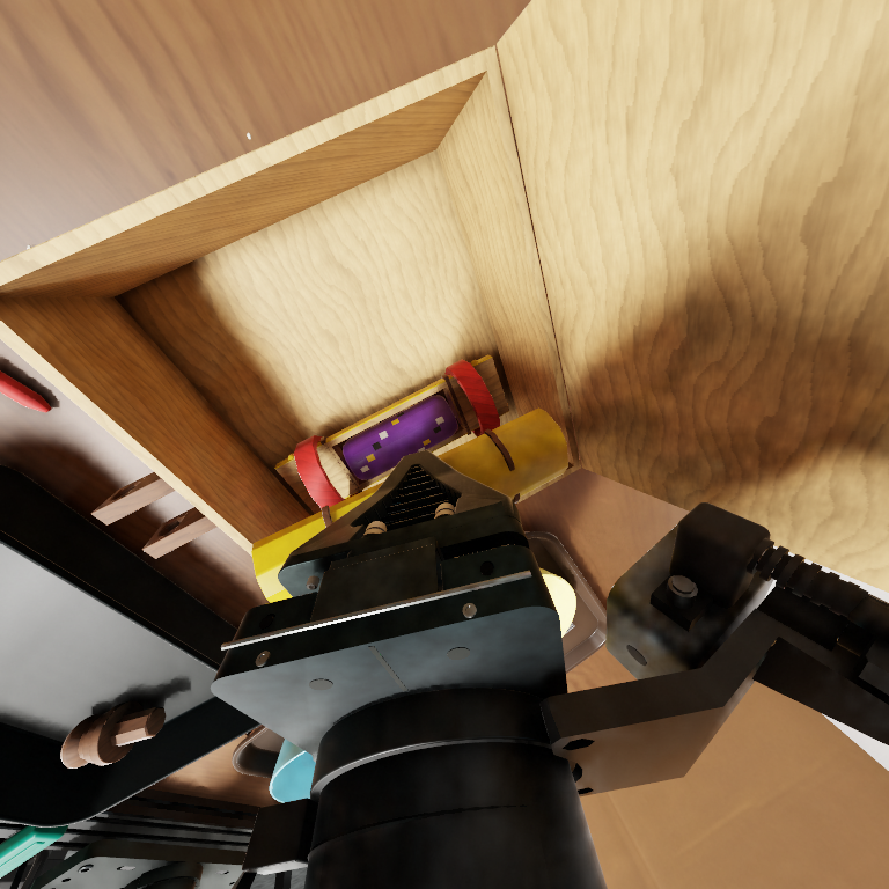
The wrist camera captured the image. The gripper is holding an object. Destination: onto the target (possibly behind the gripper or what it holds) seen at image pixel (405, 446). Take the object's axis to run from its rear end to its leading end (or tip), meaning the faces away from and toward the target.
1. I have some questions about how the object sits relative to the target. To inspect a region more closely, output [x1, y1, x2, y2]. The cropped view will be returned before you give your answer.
[100, 230, 610, 740]
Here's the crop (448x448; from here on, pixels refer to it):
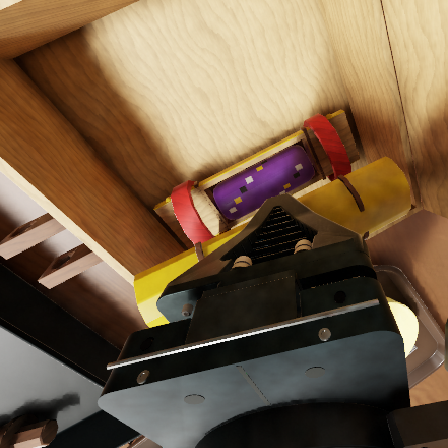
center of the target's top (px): (268, 190)
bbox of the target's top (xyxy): [226, 165, 309, 216]
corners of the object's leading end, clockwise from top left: (132, 272), (385, 153), (392, 211), (178, 325)
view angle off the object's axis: 39 degrees
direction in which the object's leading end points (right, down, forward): [-0.39, -0.40, 0.83]
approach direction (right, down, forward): [-0.29, -0.42, 0.86]
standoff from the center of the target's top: 0.0401 m
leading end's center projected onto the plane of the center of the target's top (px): (271, 204)

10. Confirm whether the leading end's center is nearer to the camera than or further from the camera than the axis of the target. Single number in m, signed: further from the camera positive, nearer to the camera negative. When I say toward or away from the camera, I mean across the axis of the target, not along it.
0.0117

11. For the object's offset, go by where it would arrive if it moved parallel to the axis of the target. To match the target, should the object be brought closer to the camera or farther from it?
Closer

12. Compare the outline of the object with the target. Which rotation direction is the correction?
Counterclockwise

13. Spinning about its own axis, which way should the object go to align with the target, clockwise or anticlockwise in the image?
It should go anticlockwise.

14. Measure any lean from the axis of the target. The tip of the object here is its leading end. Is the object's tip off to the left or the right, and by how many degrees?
The left, 6°
